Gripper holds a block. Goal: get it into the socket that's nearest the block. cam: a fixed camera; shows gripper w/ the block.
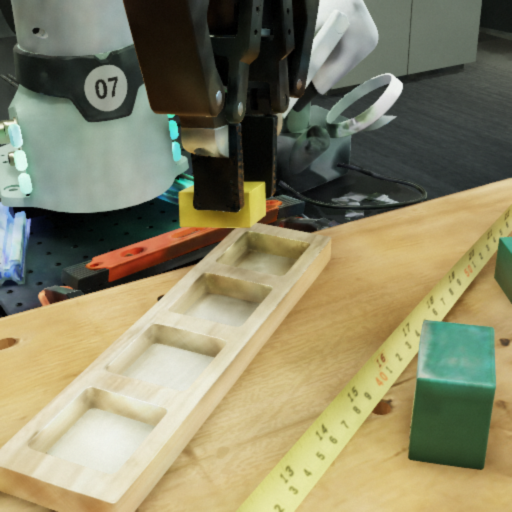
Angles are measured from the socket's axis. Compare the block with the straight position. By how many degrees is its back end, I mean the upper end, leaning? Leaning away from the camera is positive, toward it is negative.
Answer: +14°

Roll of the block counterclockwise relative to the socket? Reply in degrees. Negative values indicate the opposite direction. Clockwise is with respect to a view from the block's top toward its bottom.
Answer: 10

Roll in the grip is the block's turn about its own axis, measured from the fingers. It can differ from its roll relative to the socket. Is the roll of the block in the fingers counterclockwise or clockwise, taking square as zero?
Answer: Counterclockwise

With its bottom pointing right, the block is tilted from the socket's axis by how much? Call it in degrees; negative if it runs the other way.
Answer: 1

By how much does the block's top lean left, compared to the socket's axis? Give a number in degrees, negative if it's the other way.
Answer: 1

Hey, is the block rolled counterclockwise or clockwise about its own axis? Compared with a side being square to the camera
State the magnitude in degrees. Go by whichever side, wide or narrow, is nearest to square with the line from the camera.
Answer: Clockwise, 18°

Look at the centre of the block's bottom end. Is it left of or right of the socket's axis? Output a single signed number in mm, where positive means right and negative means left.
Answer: 2.9

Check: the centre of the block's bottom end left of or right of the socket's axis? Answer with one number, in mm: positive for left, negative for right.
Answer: -2.9
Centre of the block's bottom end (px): (224, 221)
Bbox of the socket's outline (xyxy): [165, 272, 274, 327]
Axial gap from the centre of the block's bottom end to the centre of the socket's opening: 39.5 mm
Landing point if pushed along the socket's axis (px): (227, 297)
